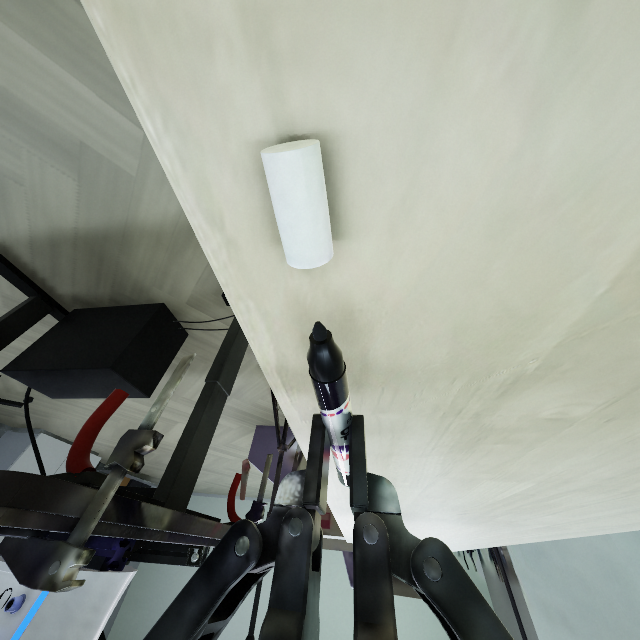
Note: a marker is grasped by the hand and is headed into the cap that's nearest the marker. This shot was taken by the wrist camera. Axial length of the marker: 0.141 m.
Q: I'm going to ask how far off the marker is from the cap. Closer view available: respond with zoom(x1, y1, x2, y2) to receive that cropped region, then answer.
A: zoom(170, 210, 380, 420)
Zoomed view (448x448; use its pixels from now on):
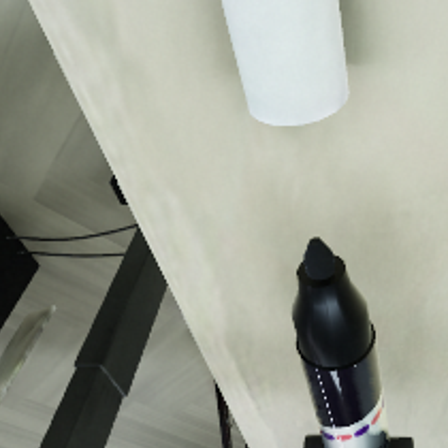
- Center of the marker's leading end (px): (314, 239)
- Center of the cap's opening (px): (298, 98)
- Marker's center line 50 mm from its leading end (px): (351, 415)
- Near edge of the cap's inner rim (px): (303, 123)
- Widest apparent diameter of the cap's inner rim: 98 px
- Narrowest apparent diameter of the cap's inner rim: 48 px
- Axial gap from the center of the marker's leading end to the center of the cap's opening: 18.4 mm
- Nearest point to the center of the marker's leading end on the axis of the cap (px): (316, 197)
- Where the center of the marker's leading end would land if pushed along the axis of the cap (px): (294, 137)
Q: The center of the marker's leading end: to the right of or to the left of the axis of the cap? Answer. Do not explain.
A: Left
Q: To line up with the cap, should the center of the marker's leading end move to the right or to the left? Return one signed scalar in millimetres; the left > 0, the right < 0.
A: -1.6
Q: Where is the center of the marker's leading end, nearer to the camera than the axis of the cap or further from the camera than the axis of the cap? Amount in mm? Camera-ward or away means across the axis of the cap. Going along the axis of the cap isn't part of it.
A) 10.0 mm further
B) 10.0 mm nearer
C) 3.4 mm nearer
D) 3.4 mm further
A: B
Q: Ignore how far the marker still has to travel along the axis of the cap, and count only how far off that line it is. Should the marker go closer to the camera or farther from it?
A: Farther
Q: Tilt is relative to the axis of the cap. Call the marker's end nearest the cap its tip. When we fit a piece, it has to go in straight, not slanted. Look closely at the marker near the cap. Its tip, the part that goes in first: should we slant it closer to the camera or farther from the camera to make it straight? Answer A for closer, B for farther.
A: A
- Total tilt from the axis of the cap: 5°
